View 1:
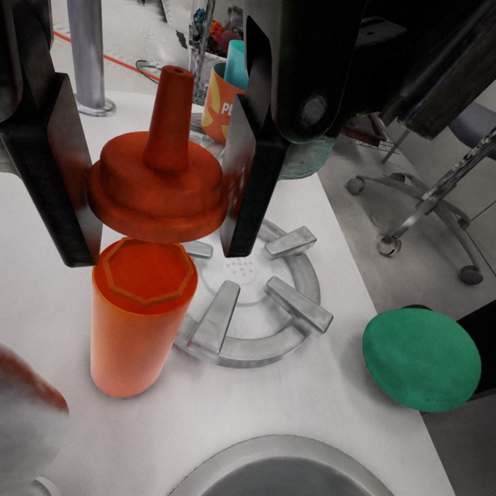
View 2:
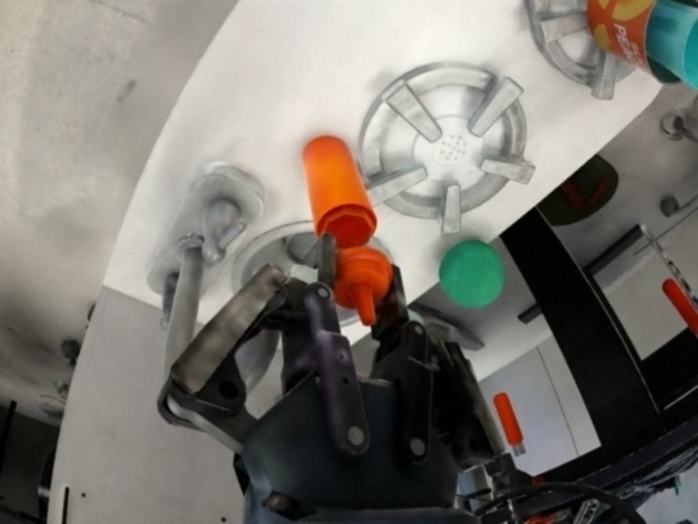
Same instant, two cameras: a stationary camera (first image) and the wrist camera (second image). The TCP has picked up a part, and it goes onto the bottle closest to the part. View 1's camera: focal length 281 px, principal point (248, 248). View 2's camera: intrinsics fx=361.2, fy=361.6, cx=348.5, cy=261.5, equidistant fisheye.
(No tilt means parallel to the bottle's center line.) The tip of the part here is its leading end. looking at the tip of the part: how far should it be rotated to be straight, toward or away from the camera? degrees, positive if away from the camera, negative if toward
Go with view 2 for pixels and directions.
-5°

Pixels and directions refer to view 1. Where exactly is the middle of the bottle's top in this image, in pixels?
(151, 264)

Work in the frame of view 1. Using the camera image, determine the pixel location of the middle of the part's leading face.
(162, 198)

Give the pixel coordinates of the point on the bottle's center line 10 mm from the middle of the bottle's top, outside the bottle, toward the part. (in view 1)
(153, 245)

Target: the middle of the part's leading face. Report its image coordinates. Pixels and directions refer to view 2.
(356, 273)

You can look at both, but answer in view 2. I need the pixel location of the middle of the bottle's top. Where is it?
(348, 232)

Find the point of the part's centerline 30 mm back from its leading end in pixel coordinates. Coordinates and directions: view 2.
(364, 320)

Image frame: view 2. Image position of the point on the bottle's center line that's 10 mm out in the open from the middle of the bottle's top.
(350, 245)

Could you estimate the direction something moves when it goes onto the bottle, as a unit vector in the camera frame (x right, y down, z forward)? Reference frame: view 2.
[-0.12, -0.72, 0.68]

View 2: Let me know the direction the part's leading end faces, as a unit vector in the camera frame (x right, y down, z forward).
[-0.11, -0.66, 0.74]

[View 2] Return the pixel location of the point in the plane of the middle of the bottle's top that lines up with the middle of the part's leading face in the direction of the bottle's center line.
(349, 233)

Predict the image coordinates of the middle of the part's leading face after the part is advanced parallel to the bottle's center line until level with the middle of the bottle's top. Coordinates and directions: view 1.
(153, 264)
